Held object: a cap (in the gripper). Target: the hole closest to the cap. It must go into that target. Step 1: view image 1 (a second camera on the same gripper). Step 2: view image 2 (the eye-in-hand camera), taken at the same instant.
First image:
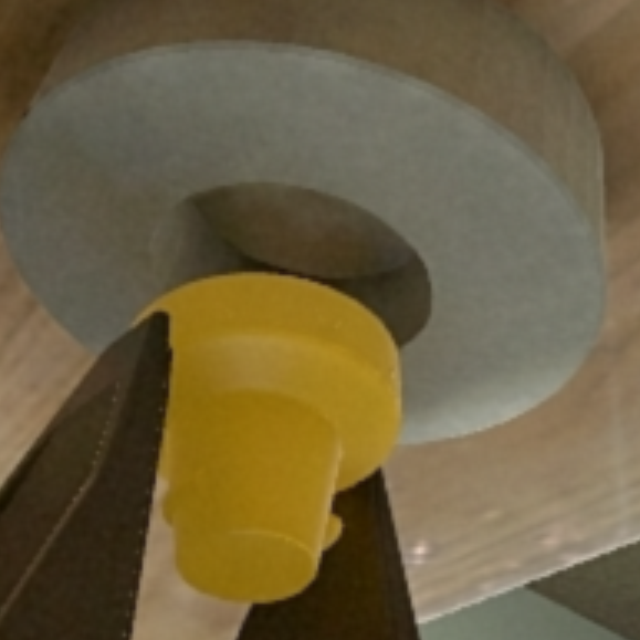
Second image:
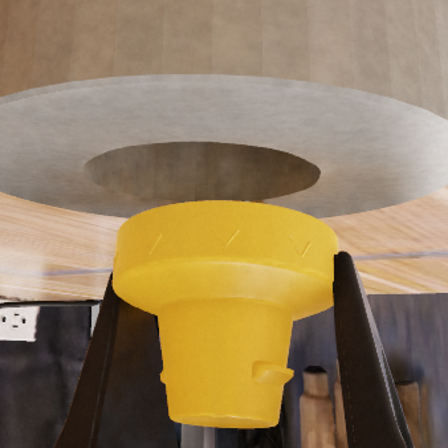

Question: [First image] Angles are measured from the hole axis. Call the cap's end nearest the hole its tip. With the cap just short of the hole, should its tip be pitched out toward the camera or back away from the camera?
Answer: Out toward the camera
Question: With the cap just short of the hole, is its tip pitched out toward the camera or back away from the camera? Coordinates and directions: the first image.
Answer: Back away from the camera
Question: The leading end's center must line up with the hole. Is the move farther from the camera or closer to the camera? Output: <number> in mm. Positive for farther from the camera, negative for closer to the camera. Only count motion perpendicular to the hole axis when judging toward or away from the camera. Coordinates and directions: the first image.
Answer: -6.3
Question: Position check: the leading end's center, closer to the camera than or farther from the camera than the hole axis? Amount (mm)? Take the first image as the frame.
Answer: 6.3 mm farther
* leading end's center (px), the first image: (261, 367)
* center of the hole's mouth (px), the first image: (289, 282)
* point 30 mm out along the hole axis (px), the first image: (243, 465)
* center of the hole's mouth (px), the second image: (200, 177)
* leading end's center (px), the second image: (225, 242)
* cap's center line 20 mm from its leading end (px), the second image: (224, 355)
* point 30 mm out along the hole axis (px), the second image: (197, 347)
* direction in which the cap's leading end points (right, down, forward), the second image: [0.06, -0.87, 0.48]
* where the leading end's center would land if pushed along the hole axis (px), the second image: (226, 183)
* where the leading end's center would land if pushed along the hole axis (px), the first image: (277, 304)
